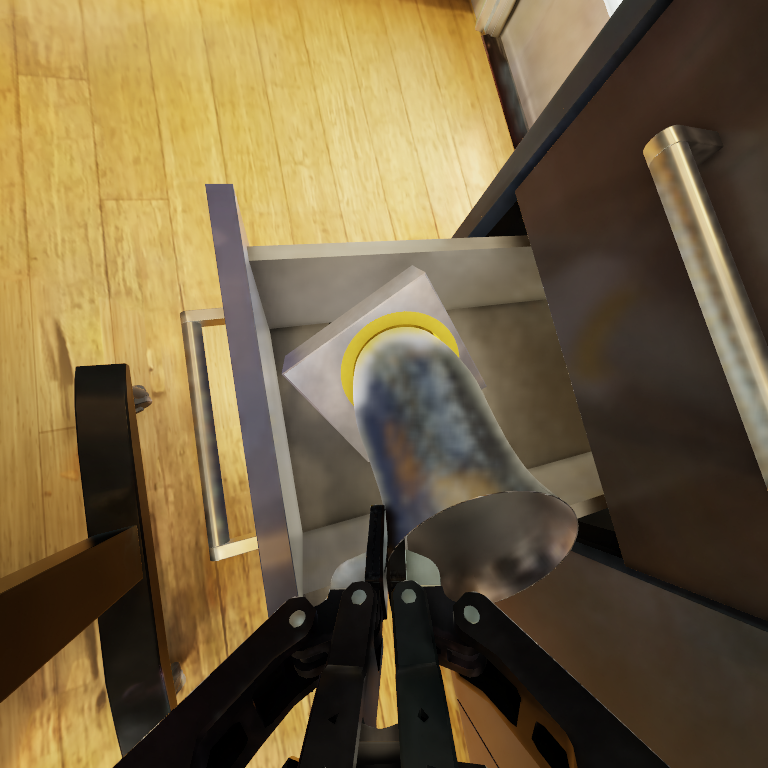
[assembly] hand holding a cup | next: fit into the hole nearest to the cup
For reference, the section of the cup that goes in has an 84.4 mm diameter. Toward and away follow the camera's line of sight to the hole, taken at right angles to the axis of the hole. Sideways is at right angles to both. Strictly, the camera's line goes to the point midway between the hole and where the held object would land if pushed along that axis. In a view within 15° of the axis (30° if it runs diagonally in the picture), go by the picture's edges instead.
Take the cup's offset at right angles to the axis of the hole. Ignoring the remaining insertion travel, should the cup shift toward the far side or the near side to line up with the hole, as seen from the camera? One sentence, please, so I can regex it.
It should shift toward the far side.
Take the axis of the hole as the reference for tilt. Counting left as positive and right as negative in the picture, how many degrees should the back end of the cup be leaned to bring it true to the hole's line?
-3°
